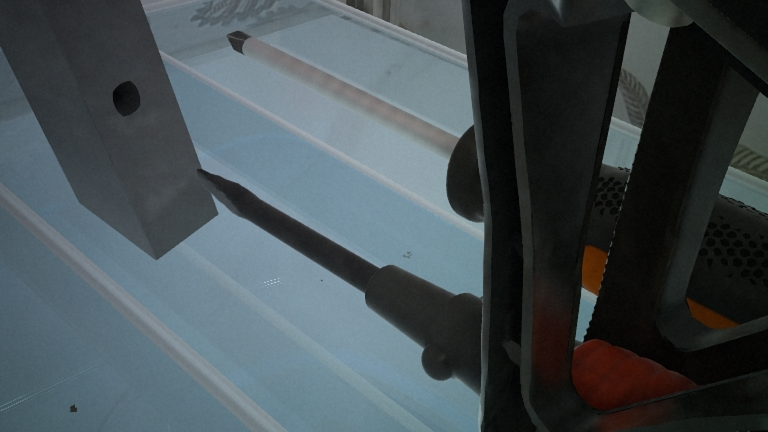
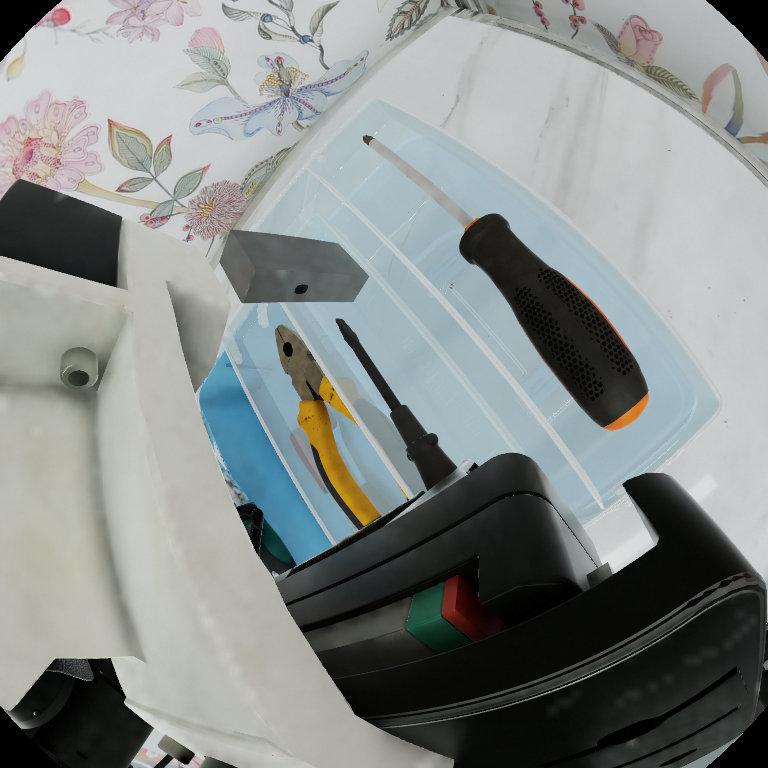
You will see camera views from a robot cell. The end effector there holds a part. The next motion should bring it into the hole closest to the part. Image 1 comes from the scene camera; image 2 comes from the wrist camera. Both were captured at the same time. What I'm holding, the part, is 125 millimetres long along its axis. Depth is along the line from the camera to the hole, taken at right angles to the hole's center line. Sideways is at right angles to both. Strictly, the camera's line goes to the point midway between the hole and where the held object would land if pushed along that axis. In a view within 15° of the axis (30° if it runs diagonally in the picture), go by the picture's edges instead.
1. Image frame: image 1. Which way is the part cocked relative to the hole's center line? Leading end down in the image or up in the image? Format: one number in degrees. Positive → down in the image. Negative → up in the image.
1
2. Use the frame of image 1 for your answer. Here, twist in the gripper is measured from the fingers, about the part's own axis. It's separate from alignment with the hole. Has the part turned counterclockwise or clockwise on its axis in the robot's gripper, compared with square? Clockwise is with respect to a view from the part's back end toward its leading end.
Counterclockwise
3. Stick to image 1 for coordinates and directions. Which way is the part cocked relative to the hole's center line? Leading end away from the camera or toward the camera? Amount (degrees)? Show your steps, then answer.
Leading end at [200, 177]
50 mm back along its center line: [388, 290]
If it were straight, that would be at [398, 302]
The difference has a component of 14.4 px toward the camera
At about 3.51 px/mm, that's 14.4 / 3.51 = 4.1 mm
Its back end leans asin(4.1 / 50) = 5° that way, so its leading end points away from the camera
Answer: Away, 5°
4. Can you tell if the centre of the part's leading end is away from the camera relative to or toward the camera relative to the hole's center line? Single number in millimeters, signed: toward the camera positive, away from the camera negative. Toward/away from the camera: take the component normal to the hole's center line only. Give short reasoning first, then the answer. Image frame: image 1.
Image 1: leading end at [200, 177], hole at [126, 98]
Image 2: leading end at [338, 319], hole at [301, 289]
Let g be the gap along the axis, d the offset away from image 1's camera, and s the offset downward in image 1
s ≈ 5.2 mm
In image 1 it looks 18.2 mm out along the axis: 0.62 g + 0.78 d - 0.02 s = 18.2
In image 2 it looks 5.2 mm across the axis (right is positive): 0.93 d - 0.37 s = 5.2
Solving: g = 19.9 mm, d = 7.7 mm
Answer: -7.7
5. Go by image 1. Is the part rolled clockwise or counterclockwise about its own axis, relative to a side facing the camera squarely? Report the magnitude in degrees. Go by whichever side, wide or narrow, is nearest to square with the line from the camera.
Clockwise, 29°
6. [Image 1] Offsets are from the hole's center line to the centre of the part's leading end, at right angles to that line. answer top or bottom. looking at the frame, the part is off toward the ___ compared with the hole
bottom
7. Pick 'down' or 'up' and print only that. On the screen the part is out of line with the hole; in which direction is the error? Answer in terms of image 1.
down
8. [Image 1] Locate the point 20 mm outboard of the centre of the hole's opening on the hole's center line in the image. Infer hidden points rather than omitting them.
[190, 136]
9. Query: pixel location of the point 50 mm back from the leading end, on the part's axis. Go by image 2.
[399, 412]
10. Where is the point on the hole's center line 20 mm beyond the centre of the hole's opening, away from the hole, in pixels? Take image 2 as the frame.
[323, 318]
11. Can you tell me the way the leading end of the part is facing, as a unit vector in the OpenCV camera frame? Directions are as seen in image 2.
[-0.51, -0.78, 0.37]
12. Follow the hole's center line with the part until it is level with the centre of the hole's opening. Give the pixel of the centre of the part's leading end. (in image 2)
[316, 290]
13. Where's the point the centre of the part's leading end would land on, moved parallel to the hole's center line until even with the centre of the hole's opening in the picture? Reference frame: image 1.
[139, 138]
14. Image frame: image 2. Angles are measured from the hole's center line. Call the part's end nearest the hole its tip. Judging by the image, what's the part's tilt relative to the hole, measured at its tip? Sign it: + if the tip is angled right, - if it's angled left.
4°
